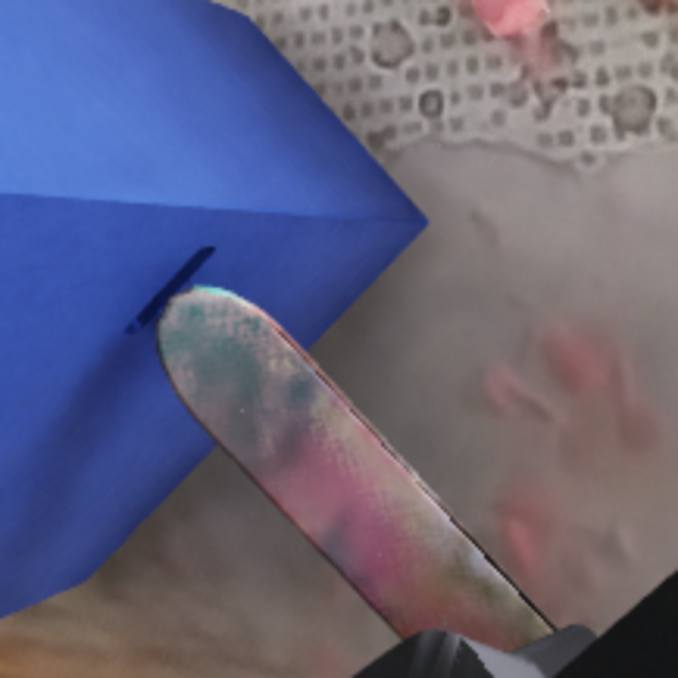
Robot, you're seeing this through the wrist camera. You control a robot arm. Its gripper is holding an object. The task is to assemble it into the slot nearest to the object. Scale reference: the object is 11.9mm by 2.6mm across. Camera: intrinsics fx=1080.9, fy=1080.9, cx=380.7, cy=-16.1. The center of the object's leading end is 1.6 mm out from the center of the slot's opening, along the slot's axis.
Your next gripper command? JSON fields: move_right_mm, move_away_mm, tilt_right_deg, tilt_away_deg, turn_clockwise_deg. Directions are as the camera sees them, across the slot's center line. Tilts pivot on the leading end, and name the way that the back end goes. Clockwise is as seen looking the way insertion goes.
{"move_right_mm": 0.4, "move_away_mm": 2.5, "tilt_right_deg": -7, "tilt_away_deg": -21, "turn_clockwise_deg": -12}

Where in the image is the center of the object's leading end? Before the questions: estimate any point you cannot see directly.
(169, 298)

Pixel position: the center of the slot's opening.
(168, 291)

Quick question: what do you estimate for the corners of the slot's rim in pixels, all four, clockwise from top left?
(201, 246), (219, 246), (137, 333), (117, 336)

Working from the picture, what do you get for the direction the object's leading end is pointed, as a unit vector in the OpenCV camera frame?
[-0.69, -0.72, 0.06]

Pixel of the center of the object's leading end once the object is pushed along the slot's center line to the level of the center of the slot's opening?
(160, 286)
